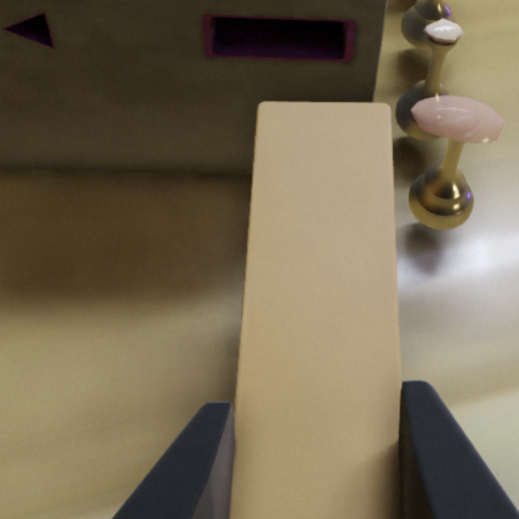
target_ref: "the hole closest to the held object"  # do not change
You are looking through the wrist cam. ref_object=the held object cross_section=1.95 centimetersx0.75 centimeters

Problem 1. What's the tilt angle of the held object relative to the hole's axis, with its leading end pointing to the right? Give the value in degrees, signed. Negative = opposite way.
1
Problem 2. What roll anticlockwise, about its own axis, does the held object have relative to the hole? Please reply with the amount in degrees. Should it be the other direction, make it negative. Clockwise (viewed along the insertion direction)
3
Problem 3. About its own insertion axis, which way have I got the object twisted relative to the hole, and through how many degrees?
Counterclockwise, through 3 degrees.
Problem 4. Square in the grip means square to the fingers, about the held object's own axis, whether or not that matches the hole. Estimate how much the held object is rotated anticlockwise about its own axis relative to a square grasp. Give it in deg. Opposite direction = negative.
-1
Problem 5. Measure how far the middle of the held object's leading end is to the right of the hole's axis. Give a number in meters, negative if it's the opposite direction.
0.0070
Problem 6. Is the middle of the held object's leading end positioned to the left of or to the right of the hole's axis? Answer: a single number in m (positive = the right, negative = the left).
0.0070
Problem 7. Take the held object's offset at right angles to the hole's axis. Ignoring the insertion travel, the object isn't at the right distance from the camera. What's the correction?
Bring it closer to the camera.
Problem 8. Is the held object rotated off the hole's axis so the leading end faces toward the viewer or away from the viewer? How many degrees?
1° away
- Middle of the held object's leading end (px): (324, 116)
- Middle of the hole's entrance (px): (279, 38)
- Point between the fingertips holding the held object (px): (317, 431)
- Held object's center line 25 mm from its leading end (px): (321, 263)
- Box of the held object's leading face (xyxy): [257, 99, 390, 132]
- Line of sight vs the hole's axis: 47°
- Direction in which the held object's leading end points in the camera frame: [-0.02, -0.78, 0.63]
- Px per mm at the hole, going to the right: 6.6
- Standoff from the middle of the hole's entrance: 0.0118 m
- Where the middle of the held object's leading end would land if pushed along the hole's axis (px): (324, 57)
